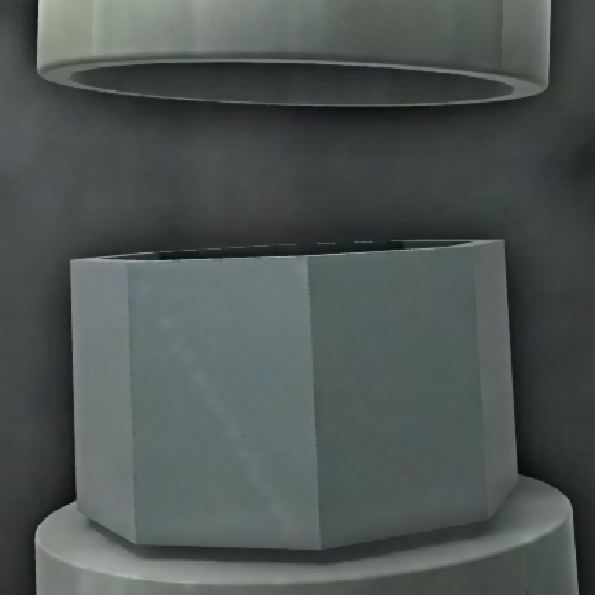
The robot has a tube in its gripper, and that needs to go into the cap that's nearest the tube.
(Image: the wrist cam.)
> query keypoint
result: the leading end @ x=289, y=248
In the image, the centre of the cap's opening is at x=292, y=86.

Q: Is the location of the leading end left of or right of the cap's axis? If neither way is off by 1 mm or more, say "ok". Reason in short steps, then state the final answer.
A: Leading end at x=289, y=248, cap at x=292, y=86
Gap along the axis ≈ 9.1 mm
Pushed straight in, it lands at x=294, y=84
Its miss has a component of 1.3 px right
Scale that way ≈ 17.66 px/mm
Offset = 1.3 / 17.66 = 0.1 mm
Final answer: ok
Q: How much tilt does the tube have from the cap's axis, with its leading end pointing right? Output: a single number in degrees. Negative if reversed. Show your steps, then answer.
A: Leading end at x=289, y=248
10 mm back along its center line: x=298, y=433
If it were straight, that would be at x=284, y=433
The difference has a component of 14.5 px right
At about 18.34 px/mm, that's 14.5 / 18.34 = 0.8 mm
Its back end leans asin(0.8 / 10) = 5° that way, so its leading end points left
Final answer: -5
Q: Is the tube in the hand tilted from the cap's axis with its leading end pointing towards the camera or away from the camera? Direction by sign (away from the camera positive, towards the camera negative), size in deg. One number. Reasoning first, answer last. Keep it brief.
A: Leading end at x=289, y=248
10 mm back along its center line: x=298, y=433
If it were straight, that would be at x=284, y=433
The difference has a component of 0.1 px towards the camera
At about 3.08 px/mm, that's 0.1 / 3.08 = 0.0 mm
Its back end leans asin(0.0 / 10) = 0° that way
Final answer: 0
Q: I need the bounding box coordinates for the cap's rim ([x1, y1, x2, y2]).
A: [70, 62, 515, 104]
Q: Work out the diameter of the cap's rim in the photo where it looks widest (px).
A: 445
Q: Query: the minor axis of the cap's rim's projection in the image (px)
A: 41
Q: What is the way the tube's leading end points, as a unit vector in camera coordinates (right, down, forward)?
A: [-0.05, -0.99, 0.11]
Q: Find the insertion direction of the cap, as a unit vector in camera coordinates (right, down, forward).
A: [0.03, -0.99, 0.10]
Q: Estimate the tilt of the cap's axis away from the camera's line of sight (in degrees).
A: 85
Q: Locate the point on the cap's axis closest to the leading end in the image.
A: x=288, y=247
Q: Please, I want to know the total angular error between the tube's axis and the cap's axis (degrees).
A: 5
